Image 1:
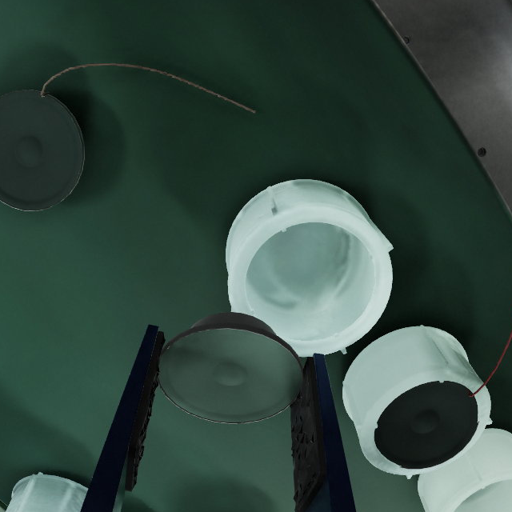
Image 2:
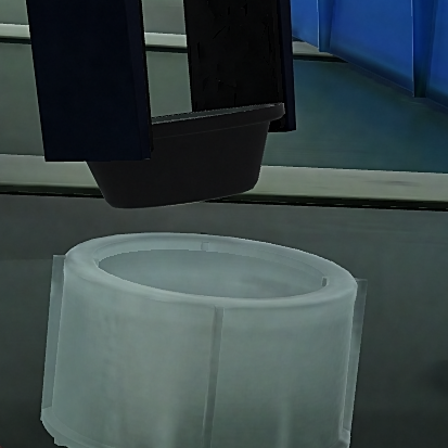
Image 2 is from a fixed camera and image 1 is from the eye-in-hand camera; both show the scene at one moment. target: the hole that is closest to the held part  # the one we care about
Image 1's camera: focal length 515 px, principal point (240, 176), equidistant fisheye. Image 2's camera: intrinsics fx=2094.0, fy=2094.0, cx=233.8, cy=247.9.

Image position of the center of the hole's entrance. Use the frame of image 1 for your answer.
(311, 286)

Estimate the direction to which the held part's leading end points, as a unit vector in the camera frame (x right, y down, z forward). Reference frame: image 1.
[0.04, -0.44, 0.90]

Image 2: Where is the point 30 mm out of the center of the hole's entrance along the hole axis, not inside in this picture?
(224, 128)

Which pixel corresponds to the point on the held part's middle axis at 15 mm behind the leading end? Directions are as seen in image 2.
(174, 137)

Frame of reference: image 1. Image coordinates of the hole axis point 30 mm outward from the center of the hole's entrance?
(322, 322)

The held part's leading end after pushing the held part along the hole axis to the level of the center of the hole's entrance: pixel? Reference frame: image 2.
(181, 227)

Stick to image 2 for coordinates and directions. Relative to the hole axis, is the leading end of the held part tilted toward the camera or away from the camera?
toward

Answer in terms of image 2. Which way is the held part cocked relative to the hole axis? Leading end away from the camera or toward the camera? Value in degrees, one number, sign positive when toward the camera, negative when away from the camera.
8

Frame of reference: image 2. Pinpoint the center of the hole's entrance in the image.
(211, 266)

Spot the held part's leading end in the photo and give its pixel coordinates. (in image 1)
(232, 342)

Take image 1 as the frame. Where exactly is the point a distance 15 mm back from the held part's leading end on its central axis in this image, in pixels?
(230, 371)

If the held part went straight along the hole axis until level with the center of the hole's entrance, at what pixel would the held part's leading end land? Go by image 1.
(232, 334)

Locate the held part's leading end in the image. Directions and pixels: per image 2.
(183, 202)

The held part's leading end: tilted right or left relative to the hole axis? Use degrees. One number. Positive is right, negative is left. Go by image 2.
13

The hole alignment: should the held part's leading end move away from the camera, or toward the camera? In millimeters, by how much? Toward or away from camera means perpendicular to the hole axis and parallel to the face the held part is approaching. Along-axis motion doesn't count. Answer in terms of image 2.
toward, 35.2 mm

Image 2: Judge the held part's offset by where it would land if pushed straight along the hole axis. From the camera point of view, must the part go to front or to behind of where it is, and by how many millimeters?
To front, 35.2 mm

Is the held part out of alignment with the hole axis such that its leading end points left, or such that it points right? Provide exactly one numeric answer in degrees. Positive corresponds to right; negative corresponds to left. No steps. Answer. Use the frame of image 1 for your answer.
3

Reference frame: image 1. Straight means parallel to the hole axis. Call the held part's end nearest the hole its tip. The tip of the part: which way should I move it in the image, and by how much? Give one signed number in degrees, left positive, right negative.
3°
